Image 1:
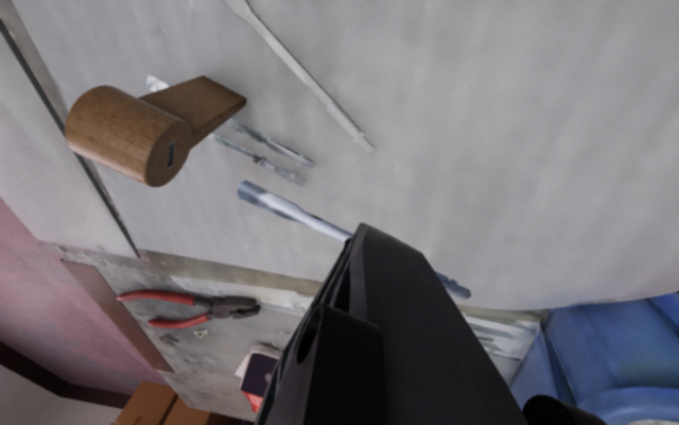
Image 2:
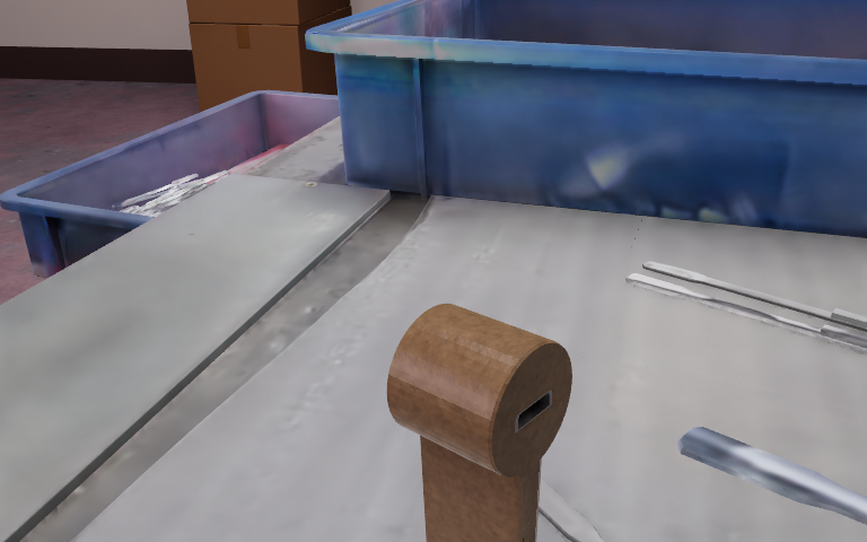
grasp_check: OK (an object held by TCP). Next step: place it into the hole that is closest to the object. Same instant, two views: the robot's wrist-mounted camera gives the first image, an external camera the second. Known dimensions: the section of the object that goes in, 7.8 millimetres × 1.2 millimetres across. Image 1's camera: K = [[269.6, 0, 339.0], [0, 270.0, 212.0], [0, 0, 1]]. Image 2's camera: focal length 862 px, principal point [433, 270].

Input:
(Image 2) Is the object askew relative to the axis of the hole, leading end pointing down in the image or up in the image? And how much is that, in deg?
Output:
0°
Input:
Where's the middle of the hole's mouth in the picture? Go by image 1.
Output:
[171, 155]
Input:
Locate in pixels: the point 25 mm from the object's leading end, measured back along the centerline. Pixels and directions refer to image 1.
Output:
[306, 219]
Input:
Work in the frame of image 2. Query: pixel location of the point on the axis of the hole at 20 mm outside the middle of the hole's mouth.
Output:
[639, 455]
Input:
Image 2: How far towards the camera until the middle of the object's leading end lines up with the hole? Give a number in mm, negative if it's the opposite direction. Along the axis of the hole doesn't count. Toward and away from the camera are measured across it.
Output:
0.2
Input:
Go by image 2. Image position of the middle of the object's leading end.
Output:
[684, 436]
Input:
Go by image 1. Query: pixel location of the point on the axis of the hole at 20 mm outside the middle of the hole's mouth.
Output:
[227, 181]
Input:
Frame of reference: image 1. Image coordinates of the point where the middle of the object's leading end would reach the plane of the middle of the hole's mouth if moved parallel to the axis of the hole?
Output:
[163, 152]
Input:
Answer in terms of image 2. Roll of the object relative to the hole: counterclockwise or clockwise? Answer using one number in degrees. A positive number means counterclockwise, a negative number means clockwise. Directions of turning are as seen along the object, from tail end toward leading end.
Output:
-3
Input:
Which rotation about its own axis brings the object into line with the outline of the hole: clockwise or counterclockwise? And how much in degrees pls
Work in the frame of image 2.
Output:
3° counterclockwise
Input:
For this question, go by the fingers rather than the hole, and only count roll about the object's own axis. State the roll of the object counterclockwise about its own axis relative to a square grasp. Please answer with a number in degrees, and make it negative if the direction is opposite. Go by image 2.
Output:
5
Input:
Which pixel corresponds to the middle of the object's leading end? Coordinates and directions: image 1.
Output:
[238, 187]
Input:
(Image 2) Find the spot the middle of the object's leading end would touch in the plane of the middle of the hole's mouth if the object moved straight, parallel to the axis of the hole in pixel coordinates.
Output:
[546, 381]
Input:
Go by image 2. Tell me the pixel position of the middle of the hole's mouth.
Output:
[534, 410]
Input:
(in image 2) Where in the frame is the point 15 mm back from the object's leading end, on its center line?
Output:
[780, 475]
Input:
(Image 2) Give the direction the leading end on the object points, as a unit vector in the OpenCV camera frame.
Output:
[-0.76, -0.26, 0.59]
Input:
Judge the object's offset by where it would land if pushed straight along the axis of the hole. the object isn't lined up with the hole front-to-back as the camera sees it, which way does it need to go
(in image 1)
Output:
back, away from the camera
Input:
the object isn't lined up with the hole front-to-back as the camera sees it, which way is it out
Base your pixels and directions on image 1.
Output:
forward, toward the camera
